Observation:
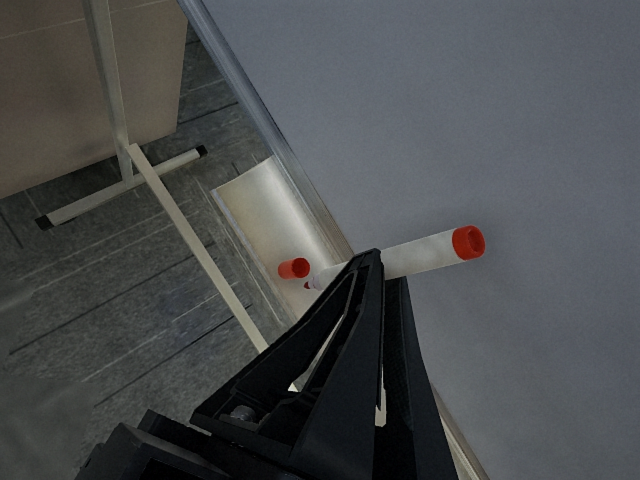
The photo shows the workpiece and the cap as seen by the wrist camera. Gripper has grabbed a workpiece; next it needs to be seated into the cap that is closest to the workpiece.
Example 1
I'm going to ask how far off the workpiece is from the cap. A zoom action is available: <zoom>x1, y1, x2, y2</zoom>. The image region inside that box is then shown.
<zoom>250, 250, 360, 360</zoom>
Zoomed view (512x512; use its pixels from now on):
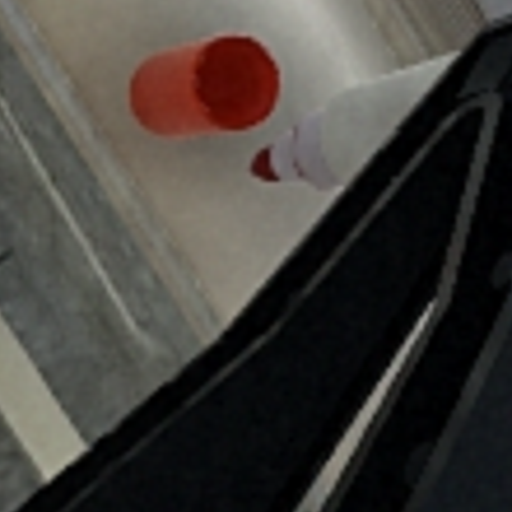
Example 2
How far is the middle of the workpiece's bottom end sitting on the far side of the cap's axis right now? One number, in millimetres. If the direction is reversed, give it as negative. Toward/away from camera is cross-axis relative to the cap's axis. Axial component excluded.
1
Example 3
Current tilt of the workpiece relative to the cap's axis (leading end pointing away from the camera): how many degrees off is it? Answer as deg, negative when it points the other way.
-11
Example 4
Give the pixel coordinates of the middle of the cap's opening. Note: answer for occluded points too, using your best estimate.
(235, 82)
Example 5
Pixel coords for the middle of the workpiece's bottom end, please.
(254, 168)
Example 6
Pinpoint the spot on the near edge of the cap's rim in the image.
(197, 85)
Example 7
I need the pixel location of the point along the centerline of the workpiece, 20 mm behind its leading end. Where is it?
(361, 140)
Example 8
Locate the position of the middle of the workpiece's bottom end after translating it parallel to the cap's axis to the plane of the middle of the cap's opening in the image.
(250, 168)
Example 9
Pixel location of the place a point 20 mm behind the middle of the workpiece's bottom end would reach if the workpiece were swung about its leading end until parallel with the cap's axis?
(330, 165)
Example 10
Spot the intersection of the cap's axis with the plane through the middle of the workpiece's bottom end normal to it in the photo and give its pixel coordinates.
(239, 81)
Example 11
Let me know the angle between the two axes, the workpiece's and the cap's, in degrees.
13°
